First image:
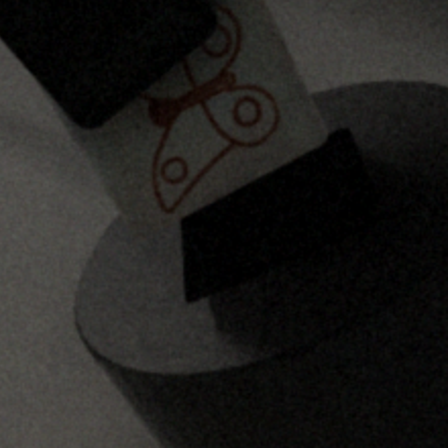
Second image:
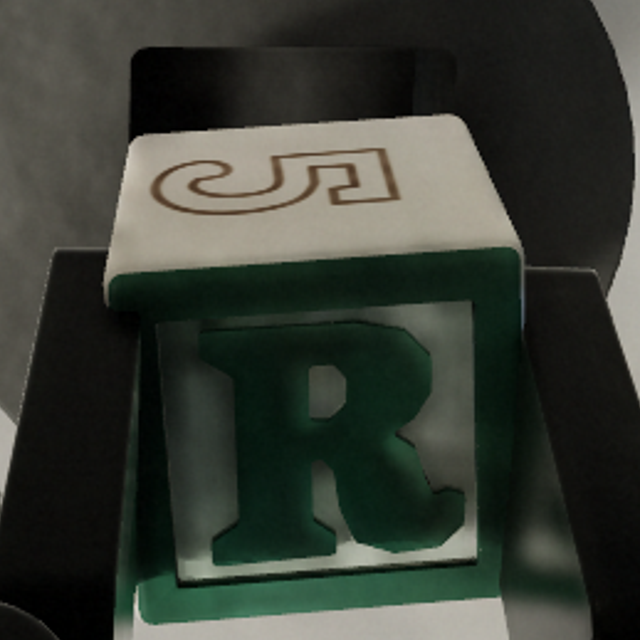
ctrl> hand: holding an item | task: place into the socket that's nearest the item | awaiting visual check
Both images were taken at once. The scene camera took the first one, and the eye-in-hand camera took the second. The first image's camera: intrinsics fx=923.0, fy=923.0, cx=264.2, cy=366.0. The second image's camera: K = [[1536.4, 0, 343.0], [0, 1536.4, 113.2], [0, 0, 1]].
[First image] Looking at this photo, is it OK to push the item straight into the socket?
Not yet. Swing the item's tail end 6 degrees towards the camera, pivoting on its leading end. Twist it 5 degrees clockwise, as seen from its tail end. Move the item 3.1 mm right. Then guide it straight in.

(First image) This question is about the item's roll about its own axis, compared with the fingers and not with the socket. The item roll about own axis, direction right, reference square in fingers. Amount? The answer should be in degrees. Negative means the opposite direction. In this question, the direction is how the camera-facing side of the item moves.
6
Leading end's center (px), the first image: (222,158)
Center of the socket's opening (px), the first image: (272,209)
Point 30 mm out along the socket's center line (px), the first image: (184,36)
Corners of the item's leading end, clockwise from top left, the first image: (133,171), (294,83), (332,141), (137,245)
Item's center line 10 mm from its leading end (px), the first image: (190,99)
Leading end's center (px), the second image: (305,275)
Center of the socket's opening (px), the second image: (290,202)
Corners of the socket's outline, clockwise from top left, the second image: (127,47), (457,48), (438,344), (126,353)
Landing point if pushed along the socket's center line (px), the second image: (289,232)
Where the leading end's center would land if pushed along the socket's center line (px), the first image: (253,217)
